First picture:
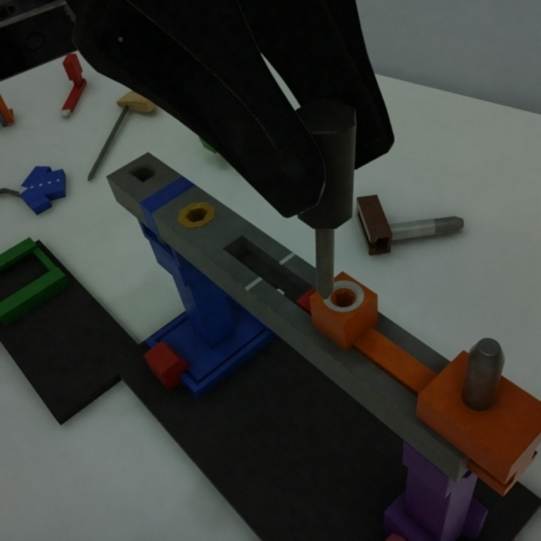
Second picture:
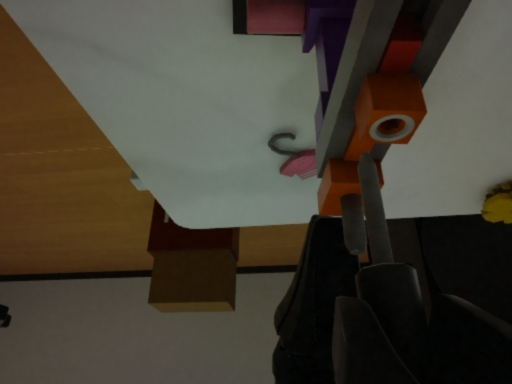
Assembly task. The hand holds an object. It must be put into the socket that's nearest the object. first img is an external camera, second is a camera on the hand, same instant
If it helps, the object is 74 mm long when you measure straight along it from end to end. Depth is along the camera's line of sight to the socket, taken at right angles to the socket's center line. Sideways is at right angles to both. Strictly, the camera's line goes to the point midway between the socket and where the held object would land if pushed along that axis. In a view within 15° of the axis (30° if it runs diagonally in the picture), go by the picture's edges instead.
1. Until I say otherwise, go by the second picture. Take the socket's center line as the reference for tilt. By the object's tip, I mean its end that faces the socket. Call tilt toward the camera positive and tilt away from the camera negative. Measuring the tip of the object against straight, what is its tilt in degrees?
+3.7°

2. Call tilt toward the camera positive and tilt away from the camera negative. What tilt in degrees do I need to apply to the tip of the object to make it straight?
-3.7°

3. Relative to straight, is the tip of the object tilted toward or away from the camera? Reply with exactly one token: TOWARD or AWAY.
TOWARD

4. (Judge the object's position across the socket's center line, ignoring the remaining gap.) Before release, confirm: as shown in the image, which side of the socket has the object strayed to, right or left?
Left

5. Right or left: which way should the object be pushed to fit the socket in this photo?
It should be pushed to the right.
